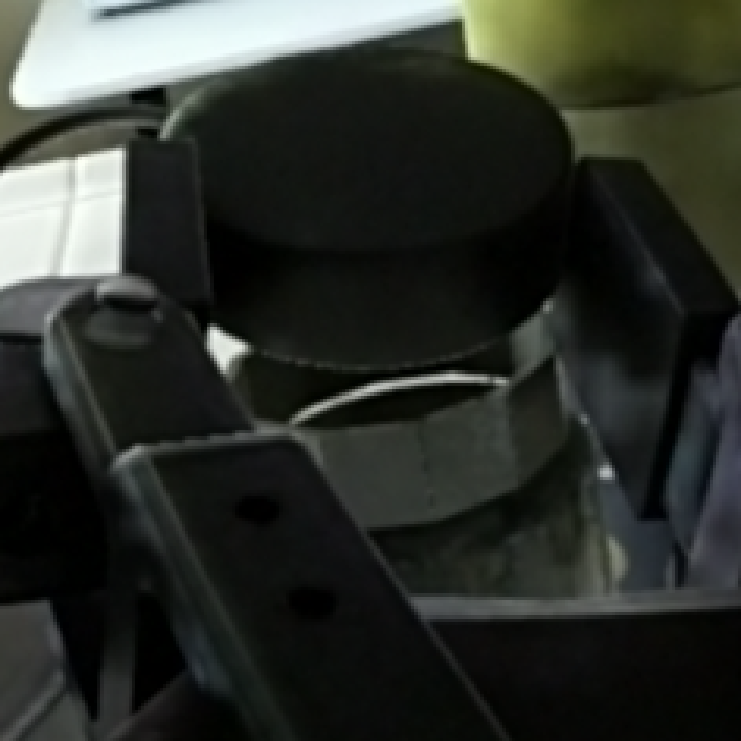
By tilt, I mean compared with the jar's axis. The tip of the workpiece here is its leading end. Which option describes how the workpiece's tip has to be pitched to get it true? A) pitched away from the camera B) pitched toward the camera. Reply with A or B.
B
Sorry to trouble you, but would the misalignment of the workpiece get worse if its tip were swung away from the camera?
Yes
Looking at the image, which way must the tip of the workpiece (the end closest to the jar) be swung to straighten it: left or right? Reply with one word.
right
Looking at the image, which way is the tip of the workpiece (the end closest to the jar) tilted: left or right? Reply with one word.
left
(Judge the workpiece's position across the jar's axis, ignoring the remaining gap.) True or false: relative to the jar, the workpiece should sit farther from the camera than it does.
False
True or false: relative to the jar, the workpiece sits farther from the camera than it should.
True
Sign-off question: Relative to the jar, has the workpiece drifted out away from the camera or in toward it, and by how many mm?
Out away from the camera, 2 mm
